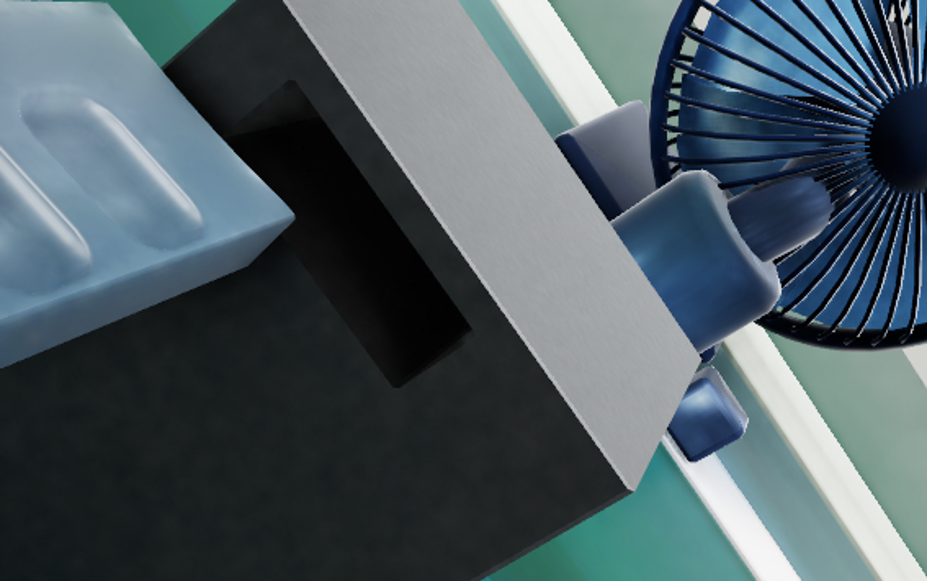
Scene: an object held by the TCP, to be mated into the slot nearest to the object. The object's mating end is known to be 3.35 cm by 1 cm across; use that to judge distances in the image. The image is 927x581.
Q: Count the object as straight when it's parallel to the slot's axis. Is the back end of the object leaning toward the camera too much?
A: Yes
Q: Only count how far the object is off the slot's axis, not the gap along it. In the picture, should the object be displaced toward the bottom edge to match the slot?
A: Yes
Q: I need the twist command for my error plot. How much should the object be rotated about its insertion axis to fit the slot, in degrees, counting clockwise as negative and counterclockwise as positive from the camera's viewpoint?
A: -6.2°
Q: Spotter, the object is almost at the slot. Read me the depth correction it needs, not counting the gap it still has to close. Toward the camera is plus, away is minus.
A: +16.1 mm
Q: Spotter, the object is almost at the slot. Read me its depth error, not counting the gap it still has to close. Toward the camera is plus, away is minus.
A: -16.1 mm
